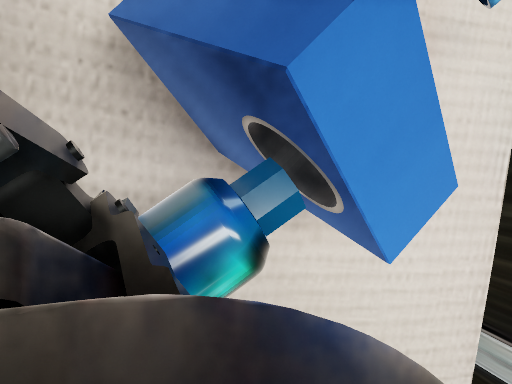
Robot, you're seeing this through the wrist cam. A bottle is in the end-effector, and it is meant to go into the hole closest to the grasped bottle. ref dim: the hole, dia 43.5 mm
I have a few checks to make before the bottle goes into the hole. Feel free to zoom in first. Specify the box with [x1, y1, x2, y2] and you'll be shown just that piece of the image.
[90, 0, 390, 300]
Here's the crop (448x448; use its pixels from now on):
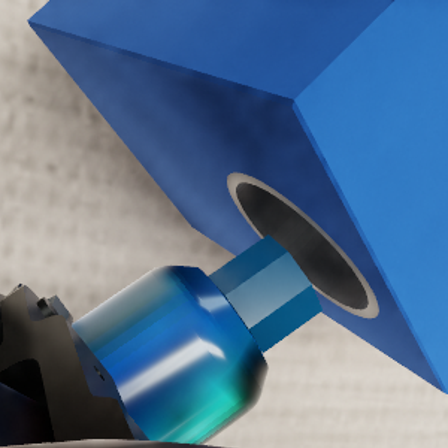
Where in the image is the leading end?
x=292, y=274
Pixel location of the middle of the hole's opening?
x=299, y=248
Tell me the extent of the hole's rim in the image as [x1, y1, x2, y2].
[236, 182, 368, 309]
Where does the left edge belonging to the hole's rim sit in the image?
x=236, y=187
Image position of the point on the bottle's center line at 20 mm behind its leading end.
x=224, y=323
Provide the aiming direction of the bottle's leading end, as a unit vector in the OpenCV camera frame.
[0.81, -0.57, 0.14]
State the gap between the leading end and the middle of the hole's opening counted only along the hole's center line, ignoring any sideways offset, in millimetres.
7
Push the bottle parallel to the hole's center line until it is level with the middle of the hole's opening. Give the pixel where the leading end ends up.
x=311, y=255
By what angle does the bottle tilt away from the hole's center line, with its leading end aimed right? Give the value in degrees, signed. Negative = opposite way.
+10.8
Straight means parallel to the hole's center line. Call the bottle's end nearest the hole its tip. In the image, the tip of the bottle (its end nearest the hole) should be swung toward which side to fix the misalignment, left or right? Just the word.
left
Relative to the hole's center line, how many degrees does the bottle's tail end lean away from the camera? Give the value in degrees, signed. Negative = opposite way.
-0.3
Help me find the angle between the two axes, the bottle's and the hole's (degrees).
10.8
